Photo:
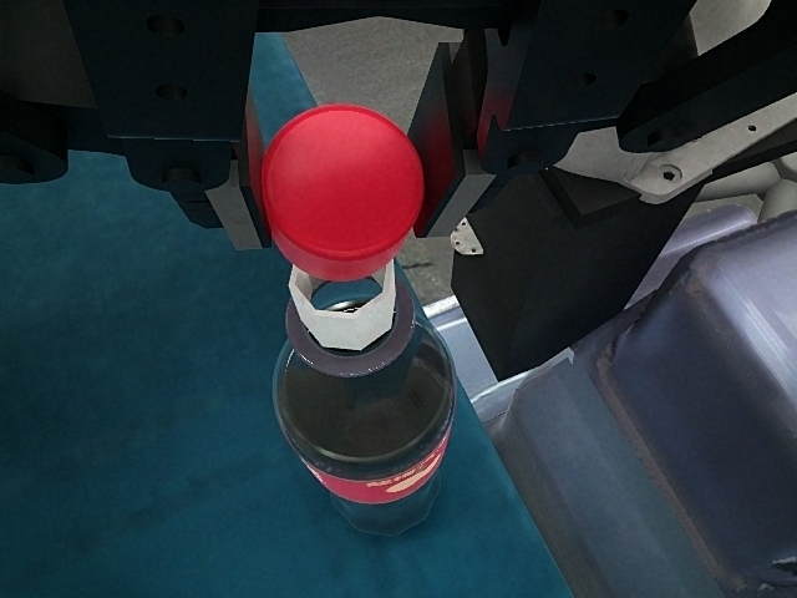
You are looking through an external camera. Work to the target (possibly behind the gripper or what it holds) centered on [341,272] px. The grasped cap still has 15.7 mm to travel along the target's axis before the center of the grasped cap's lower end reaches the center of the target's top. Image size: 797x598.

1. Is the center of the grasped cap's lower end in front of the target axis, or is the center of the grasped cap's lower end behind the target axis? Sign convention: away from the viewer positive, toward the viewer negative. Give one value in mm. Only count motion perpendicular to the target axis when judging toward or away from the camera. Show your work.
Bottom at (339, 212), target at (341, 272)
Gap along the axis ≈ 15.7 mm
Pushed straight on, it lands at (347, 251)
Its miss has a component of 19.5 px away from the viewer
Scale that way ≈ 3.64 px/mm
Offset = 19.5 / 3.64 = 5.4 mm
Answer: 5.4
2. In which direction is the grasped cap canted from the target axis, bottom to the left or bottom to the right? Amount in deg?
5 deg left
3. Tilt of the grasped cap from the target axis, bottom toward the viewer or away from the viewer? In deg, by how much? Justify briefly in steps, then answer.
If it were straight, the grasped cap would be seen about 37° from end-on
It's seen about 18° from end-on
Its upper end leans 37 - 18 = 19° toward the viewer, so its bottom points away from the viewer
Answer: 19 deg away
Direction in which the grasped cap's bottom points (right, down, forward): [-0.14, 0.17, 0.98]
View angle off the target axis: 31 deg
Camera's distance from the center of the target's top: 14.4 cm
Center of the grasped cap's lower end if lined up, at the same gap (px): (333, 234)
